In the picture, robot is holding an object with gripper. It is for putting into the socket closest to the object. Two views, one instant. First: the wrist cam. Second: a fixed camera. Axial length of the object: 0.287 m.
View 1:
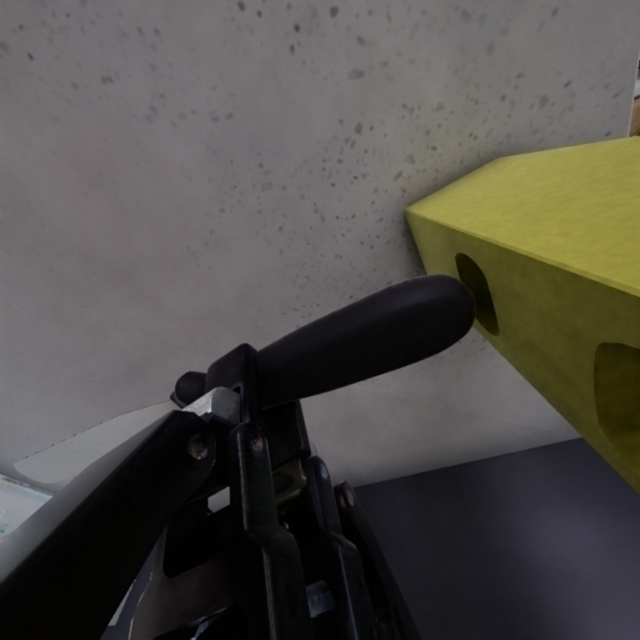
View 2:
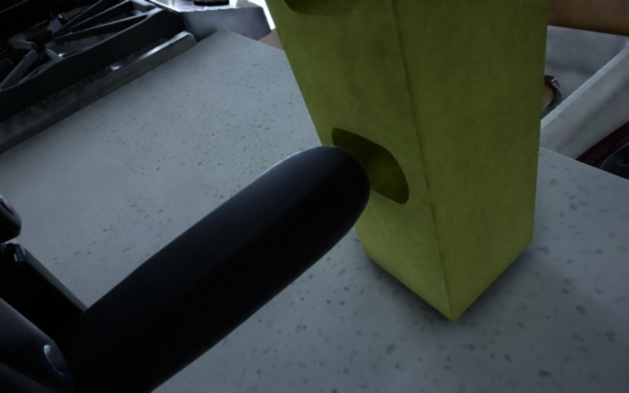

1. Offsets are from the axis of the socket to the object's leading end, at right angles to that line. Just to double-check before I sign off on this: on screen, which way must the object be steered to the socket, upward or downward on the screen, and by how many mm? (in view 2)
Downward, 3 mm
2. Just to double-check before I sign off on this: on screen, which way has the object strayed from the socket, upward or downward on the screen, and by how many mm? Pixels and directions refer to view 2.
Upward, 3 mm
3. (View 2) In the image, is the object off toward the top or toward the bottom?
Top
